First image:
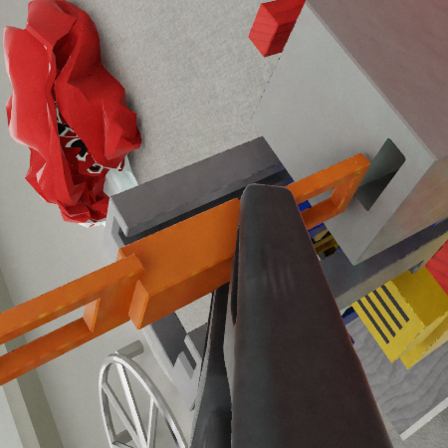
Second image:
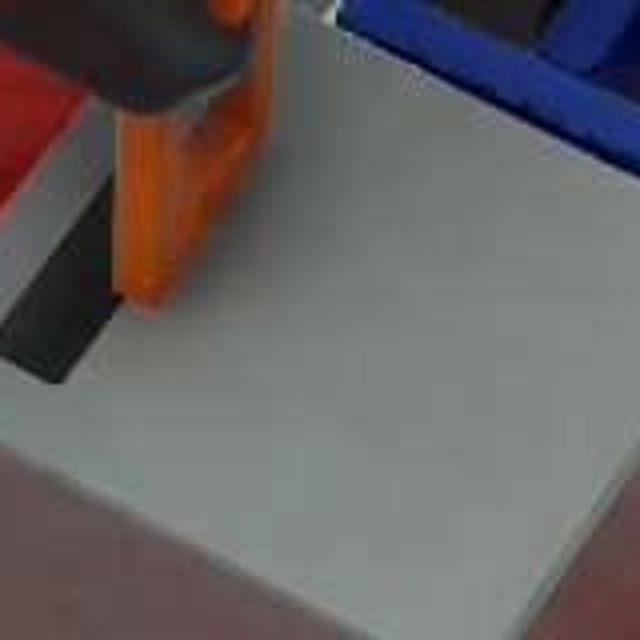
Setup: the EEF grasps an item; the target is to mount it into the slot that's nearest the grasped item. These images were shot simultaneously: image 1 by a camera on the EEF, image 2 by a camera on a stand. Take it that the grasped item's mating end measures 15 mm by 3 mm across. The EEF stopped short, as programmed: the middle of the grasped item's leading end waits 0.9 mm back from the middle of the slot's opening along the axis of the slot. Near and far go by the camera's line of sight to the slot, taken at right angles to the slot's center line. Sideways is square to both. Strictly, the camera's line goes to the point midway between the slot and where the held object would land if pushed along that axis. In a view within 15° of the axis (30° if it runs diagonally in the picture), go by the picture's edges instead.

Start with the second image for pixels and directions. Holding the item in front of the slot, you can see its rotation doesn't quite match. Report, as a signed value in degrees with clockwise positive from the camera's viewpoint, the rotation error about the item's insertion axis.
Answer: -4 degrees

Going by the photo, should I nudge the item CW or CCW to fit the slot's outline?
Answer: Nudge it 4° CW.

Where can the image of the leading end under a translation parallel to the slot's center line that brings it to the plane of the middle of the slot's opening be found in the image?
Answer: [189, 218]

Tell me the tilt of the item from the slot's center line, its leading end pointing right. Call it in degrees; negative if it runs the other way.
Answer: 1

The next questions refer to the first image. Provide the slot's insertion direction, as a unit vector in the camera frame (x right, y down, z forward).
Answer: [0.77, -0.21, 0.61]

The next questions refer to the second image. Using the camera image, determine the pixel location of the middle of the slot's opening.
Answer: [96, 264]

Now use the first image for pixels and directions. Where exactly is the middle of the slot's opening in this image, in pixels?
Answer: [377, 175]

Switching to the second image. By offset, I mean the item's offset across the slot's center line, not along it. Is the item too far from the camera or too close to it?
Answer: Too far from the camera, by 3.8 mm.

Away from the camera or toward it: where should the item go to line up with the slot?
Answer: Toward it

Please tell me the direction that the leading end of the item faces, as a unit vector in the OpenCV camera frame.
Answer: [-0.01, 0.51, 0.86]

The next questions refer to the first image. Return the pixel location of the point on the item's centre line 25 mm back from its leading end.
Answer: [248, 232]

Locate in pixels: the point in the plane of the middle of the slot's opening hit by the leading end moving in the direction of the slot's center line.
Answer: [356, 181]

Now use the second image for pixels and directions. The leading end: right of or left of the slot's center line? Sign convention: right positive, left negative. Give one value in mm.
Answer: 5.2

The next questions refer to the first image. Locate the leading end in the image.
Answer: [353, 182]

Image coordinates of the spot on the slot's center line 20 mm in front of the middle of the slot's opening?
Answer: [293, 212]

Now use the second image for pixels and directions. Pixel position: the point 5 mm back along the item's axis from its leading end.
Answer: [192, 157]

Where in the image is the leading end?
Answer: [190, 209]

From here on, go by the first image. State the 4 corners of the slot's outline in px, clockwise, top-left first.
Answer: [388, 136], [406, 159], [367, 212], [351, 190]
